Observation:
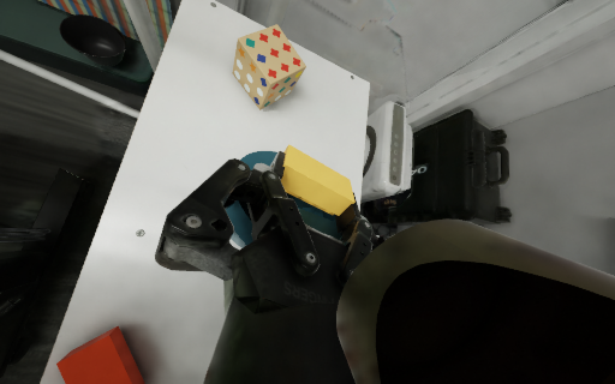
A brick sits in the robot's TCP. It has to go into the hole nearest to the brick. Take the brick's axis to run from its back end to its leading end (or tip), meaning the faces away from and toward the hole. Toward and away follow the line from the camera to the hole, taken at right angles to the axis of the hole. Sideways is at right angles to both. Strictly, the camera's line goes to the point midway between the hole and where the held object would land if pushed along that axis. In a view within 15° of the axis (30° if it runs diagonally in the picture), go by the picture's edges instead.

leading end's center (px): (305, 192)
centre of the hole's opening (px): (302, 196)
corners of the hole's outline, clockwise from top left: (270, 171), (329, 197), (334, 221), (267, 195)
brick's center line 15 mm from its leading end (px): (315, 180)
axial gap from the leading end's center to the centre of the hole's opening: 7 mm
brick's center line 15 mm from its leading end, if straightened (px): (315, 180)
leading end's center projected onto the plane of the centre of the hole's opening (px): (301, 197)

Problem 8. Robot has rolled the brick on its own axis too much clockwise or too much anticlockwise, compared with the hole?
clockwise

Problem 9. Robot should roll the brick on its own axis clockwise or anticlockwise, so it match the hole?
anticlockwise

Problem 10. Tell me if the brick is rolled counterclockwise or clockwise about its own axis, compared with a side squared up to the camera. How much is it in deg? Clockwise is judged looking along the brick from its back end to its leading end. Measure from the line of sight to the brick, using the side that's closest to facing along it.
21° counterclockwise

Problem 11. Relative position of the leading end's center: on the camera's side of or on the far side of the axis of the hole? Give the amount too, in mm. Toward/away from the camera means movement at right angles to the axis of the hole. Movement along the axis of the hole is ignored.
2 mm to the camera's side

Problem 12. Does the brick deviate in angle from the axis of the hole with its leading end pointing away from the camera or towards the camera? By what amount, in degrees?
0°
